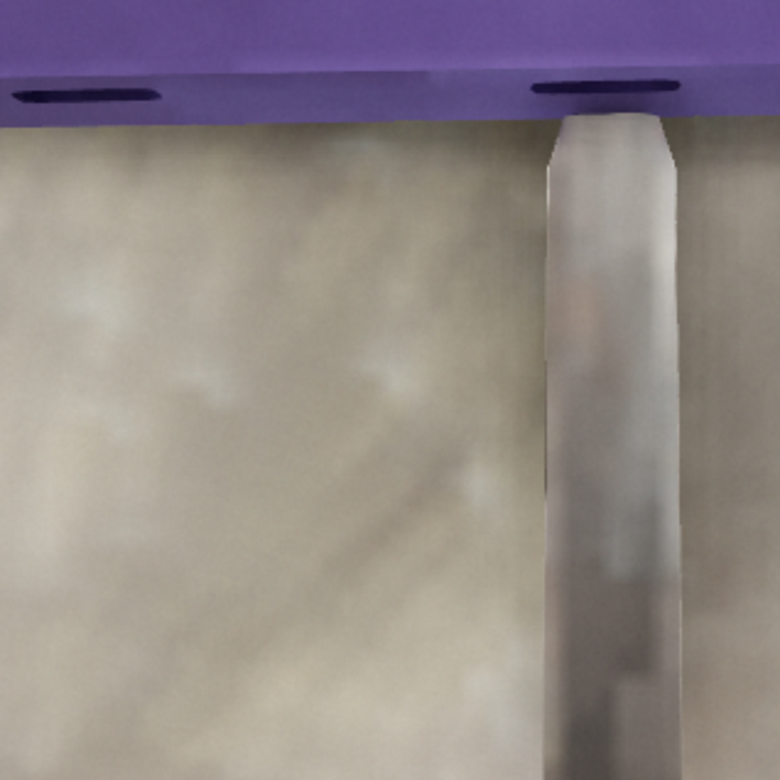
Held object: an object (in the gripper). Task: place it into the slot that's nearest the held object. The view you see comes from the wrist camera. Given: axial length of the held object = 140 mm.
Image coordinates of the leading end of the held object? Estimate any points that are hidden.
(611, 113)

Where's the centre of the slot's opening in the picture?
(605, 86)

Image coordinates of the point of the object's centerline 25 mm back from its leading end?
(611, 415)

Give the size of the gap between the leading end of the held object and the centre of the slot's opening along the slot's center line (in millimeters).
0.6

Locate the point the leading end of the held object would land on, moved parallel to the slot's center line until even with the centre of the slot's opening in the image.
(611, 106)

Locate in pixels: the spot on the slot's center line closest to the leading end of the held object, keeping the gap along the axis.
(605, 94)

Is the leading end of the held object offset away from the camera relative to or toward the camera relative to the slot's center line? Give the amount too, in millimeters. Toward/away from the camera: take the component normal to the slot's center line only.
3.7 mm away

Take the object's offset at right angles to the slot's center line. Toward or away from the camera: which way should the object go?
Toward the camera

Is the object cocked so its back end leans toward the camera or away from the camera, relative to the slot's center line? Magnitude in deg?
15 degrees away

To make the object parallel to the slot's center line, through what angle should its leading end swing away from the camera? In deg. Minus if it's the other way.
+15
